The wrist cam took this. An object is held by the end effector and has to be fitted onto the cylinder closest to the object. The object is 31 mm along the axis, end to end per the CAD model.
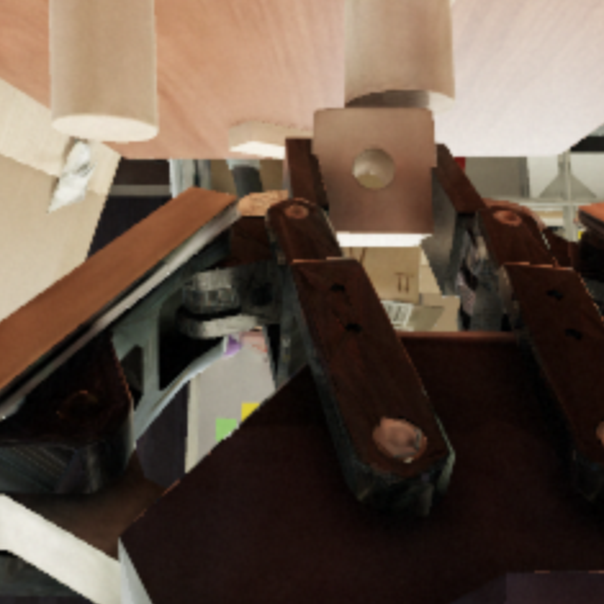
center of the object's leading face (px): [369, 123]
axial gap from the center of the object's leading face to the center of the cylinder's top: 4.1 mm
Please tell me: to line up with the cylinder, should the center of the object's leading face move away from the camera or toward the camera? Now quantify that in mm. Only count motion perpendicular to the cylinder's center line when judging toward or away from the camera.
Unclear from this view: probably between 3.0 mm toward and 8.0 mm away. A closer look or another angle would help.
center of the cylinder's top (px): [399, 107]
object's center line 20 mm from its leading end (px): [370, 199]
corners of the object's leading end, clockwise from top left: [312, 106], [434, 106], [418, 137], [314, 137]
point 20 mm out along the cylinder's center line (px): [402, 183]
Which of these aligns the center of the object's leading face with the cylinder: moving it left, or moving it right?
right
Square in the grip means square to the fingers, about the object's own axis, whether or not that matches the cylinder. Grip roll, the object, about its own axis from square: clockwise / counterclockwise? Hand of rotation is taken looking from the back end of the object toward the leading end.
counterclockwise
